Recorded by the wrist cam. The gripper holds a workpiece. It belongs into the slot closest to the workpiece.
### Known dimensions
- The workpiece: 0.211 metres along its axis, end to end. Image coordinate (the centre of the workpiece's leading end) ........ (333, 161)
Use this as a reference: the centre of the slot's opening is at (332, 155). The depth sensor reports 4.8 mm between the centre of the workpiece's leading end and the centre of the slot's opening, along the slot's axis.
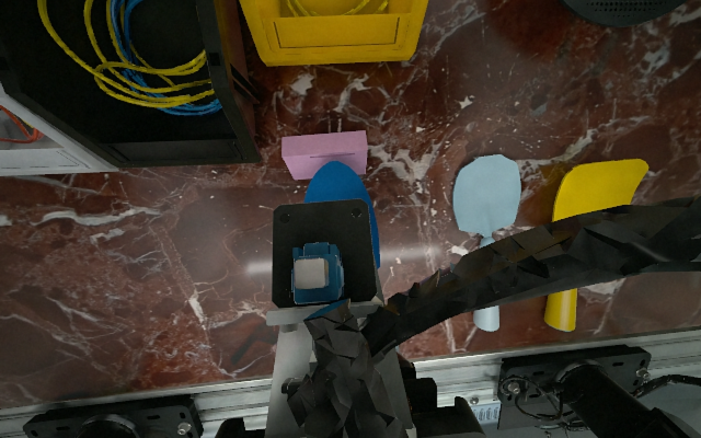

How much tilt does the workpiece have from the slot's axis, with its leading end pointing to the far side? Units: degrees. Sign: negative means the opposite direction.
-18.8

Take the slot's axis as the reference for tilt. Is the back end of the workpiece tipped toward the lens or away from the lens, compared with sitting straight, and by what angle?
Away from the lens, 18.8°

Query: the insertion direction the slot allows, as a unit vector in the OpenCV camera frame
[-0.09, -0.95, 0.31]

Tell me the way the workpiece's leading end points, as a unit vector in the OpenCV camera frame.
[-0.08, -1.00, -0.01]

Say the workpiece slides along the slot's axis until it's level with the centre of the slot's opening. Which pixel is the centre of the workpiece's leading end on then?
(333, 155)

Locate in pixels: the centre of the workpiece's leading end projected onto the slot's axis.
(333, 161)
